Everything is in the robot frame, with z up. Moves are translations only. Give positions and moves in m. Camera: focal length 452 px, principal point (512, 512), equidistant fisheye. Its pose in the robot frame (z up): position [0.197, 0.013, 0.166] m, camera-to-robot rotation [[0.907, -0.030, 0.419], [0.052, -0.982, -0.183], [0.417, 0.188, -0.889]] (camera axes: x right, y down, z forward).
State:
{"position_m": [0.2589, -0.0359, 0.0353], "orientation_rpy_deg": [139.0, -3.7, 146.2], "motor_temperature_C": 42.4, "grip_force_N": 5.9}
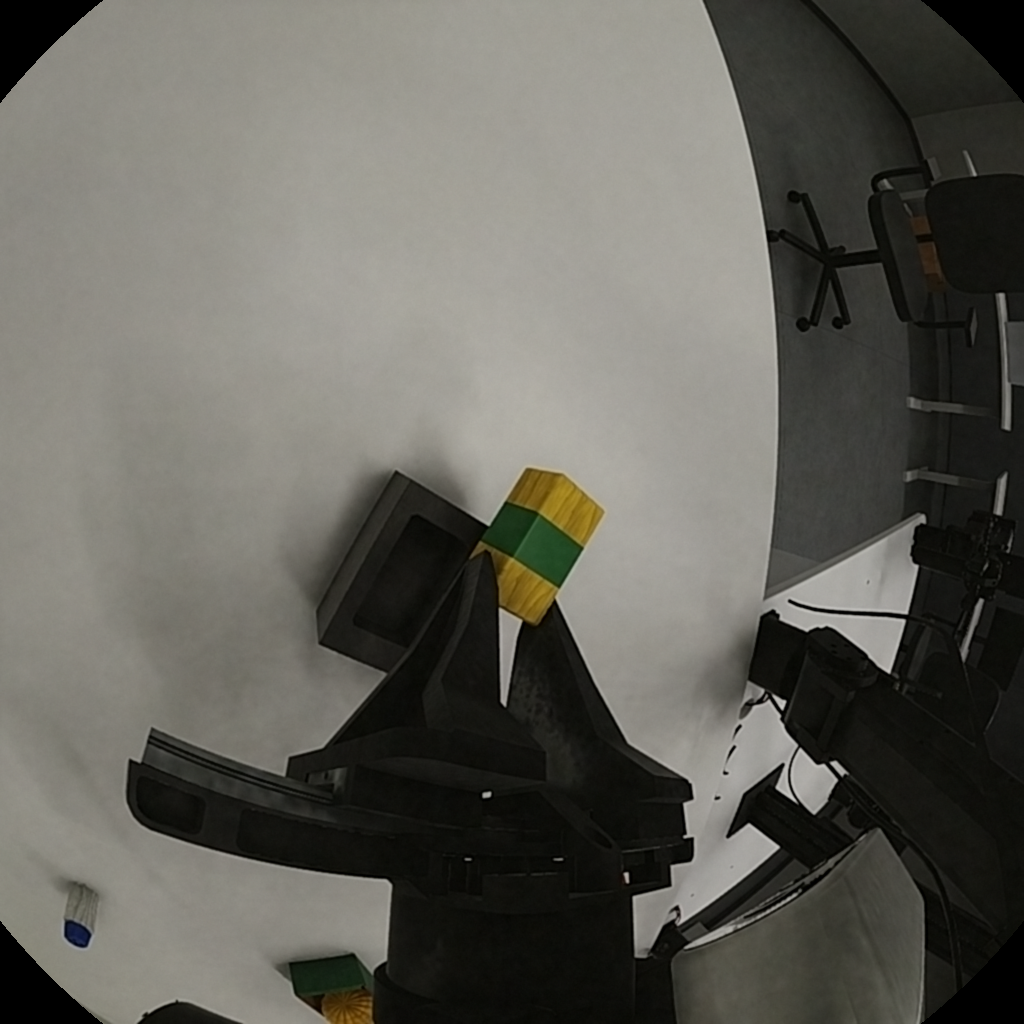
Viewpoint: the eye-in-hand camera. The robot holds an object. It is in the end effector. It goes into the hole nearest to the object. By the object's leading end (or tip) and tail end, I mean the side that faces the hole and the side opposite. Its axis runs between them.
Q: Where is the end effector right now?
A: [0.2589, -0.0359, 0.0353]
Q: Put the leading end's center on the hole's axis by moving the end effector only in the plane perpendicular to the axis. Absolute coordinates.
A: [0.2235, -0.0544, 0.0353]
